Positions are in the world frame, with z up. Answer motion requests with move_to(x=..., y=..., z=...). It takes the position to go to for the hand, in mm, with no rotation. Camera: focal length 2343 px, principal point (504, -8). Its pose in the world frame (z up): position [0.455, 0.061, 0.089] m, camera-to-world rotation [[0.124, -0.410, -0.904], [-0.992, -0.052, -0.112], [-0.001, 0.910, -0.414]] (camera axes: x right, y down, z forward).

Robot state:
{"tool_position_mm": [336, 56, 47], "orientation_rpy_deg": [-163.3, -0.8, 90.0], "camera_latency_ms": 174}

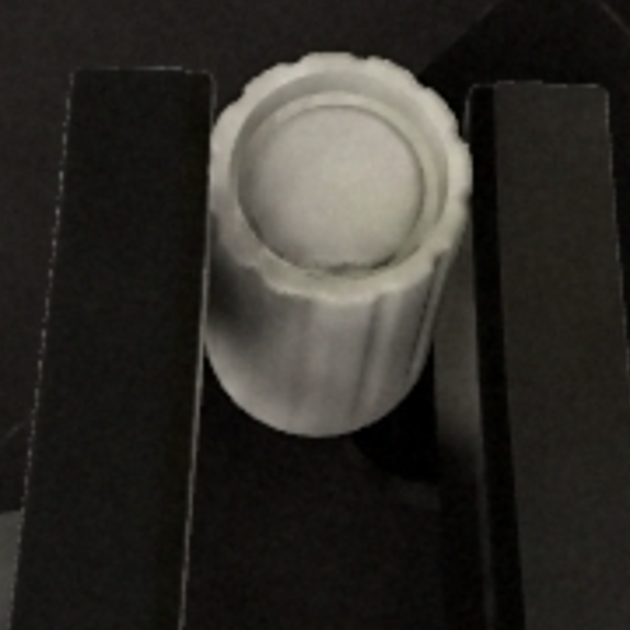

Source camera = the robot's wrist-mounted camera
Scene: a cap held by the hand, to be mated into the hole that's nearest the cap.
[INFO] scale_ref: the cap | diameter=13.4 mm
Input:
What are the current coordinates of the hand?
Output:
[336, 56, 47]
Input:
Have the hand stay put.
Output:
move_to(x=336, y=56, z=47)
